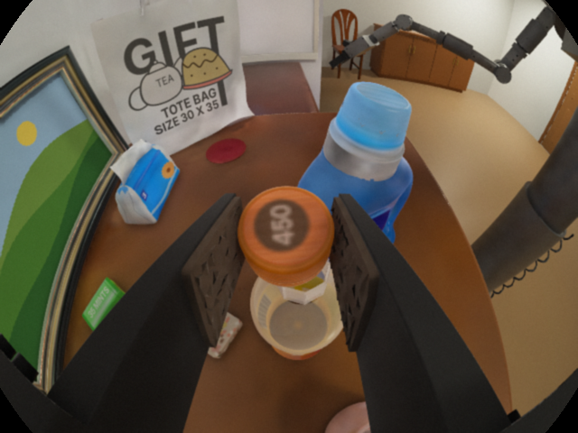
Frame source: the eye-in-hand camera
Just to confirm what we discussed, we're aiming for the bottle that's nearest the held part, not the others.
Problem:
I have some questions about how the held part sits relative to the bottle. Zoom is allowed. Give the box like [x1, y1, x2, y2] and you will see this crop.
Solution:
[210, 190, 350, 330]
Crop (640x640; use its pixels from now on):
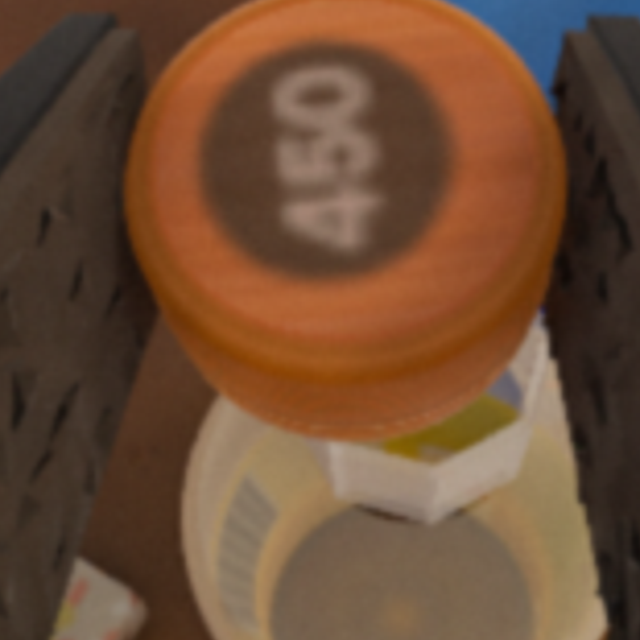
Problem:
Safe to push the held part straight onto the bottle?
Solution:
No. Tilt the held part's tail end 8.6 degrees away from the camera, pivoting on its leading end. Move the held part 5.9 mm right and 1.2 mm toward the camera. Then push it straight on.
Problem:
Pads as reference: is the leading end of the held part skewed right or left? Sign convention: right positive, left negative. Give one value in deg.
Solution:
+0.6
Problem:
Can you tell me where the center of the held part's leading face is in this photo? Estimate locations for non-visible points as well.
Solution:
(352, 255)
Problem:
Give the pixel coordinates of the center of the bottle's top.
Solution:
(419, 349)
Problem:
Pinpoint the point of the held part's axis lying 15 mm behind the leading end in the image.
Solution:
(344, 178)
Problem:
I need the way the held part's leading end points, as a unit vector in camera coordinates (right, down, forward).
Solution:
[0.03, 0.48, 0.88]
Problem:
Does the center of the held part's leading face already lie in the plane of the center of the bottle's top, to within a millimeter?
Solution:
no
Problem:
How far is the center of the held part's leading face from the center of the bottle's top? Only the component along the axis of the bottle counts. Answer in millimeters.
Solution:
16.3 mm
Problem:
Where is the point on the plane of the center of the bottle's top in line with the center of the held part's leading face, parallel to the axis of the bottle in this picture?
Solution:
(357, 338)
